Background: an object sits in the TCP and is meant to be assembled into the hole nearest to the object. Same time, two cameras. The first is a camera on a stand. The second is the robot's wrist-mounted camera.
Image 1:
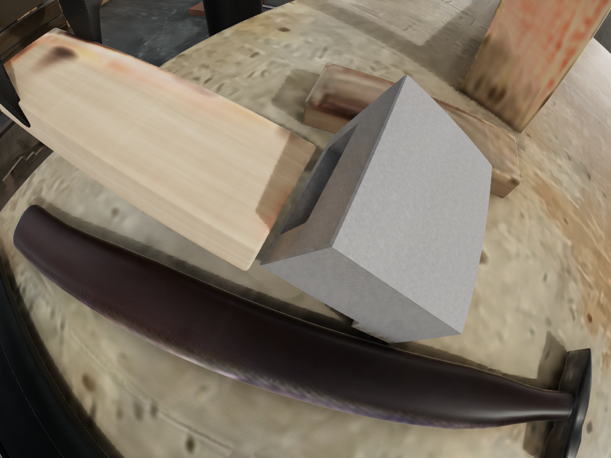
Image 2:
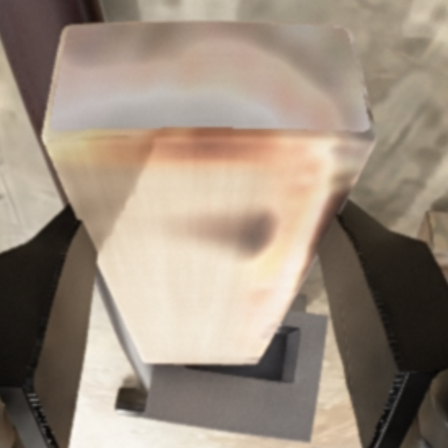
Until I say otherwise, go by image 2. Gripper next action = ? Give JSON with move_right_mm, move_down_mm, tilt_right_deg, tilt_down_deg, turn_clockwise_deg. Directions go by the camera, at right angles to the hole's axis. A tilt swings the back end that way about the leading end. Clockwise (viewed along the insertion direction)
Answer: {"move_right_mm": 17.8, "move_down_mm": 4.8, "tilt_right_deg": -1, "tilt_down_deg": 10, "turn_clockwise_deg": 9}

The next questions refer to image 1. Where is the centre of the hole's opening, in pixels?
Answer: [319, 177]

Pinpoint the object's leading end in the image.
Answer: [282, 207]

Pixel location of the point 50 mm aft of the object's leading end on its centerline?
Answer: [166, 142]

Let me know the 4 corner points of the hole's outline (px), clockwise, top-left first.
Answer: [328, 147], [359, 122], [306, 222], [279, 235]

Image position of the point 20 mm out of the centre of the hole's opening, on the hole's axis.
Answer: [276, 146]

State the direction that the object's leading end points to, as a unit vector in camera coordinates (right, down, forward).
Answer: [0.87, 0.48, 0.12]

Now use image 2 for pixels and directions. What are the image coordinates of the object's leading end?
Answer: [200, 336]

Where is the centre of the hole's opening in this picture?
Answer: [242, 348]

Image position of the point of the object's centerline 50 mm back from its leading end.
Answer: [202, 299]

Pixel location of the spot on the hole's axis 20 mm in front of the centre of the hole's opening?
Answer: [246, 345]

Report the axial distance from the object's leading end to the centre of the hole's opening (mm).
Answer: 6 mm

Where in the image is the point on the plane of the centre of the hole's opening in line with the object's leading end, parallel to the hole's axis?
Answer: [200, 337]

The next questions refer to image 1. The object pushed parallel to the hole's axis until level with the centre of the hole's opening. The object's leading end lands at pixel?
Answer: [296, 217]

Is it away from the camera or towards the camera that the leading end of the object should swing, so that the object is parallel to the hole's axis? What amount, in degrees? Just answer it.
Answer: Away, 8°

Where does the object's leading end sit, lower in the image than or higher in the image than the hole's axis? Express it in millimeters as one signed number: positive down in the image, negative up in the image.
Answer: 17

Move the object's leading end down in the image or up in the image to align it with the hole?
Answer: Up
